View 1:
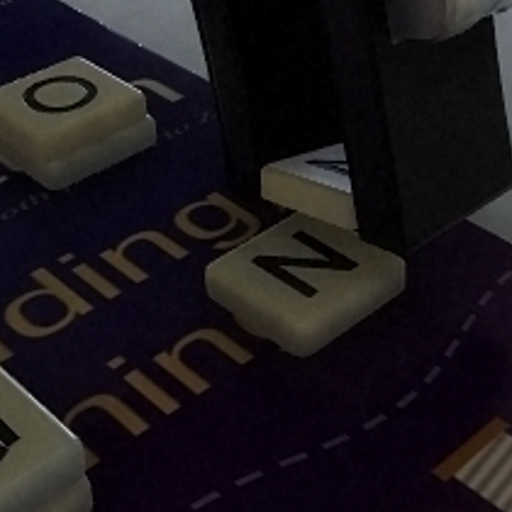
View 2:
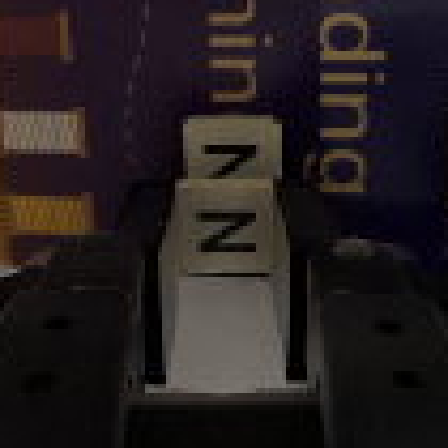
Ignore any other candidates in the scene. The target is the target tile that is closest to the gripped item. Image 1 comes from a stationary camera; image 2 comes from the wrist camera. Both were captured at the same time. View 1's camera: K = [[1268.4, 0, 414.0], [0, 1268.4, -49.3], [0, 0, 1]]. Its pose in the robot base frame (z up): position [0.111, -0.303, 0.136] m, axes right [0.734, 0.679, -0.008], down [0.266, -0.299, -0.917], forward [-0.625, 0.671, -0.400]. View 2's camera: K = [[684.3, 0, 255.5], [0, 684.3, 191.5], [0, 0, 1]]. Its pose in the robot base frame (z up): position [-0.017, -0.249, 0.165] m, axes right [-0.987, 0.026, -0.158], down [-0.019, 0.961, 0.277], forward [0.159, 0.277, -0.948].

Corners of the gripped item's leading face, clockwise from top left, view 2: [176, 177], [276, 177], [273, 262], [179, 263]

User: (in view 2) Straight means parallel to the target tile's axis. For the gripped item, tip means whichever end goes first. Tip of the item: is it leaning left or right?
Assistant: Left.

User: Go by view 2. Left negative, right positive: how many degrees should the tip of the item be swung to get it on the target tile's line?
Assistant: 12°
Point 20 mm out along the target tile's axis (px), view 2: [208, 195]
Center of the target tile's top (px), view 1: [305, 262]

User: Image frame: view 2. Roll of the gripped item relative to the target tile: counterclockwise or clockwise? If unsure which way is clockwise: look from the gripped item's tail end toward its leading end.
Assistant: Clockwise
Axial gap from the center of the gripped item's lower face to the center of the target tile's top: 5 mm
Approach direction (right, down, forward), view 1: [0.01, 0.92, 0.40]
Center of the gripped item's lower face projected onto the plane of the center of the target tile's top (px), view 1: [360, 229]
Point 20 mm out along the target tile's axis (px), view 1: [298, 128]
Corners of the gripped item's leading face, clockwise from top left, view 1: [256, 197], [365, 163], [462, 193], [352, 232]
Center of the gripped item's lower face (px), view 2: [226, 221]

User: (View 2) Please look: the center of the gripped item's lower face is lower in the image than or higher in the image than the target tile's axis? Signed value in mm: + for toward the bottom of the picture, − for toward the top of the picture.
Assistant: 10
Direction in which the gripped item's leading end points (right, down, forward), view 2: [-0.05, -0.45, 0.89]
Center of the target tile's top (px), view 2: [231, 167]
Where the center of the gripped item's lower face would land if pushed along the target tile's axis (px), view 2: [231, 213]
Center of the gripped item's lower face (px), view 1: [359, 195]

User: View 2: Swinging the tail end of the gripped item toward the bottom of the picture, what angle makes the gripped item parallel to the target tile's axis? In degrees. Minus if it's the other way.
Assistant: -10
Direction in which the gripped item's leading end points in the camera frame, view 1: [0.03, 0.99, 0.14]

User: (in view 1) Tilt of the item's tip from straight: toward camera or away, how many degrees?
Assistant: Toward, 15°

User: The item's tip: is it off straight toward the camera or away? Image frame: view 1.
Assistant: Toward, by 15°.
